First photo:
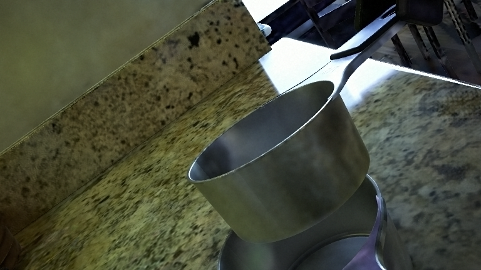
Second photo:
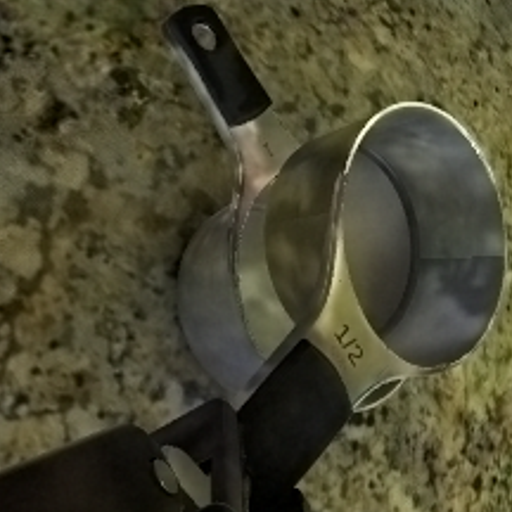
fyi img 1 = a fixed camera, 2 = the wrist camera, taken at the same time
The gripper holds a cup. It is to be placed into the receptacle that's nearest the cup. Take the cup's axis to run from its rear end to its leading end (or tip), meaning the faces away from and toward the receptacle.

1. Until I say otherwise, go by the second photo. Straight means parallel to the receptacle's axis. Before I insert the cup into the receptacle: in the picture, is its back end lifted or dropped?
Dropped

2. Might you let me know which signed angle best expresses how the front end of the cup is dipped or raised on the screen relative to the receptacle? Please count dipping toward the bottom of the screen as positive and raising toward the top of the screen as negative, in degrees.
-8°

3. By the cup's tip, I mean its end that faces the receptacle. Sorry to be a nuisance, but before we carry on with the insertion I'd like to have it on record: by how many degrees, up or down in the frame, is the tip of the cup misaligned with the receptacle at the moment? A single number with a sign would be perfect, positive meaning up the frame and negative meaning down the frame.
+8°

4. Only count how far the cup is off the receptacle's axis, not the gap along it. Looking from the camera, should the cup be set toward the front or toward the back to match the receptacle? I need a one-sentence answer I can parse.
It should be set toward the back.

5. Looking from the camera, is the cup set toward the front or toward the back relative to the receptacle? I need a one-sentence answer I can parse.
It is set toward the front.

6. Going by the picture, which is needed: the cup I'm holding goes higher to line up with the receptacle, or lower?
lower

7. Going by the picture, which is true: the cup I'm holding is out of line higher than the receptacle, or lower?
higher

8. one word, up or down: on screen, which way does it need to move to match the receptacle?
down
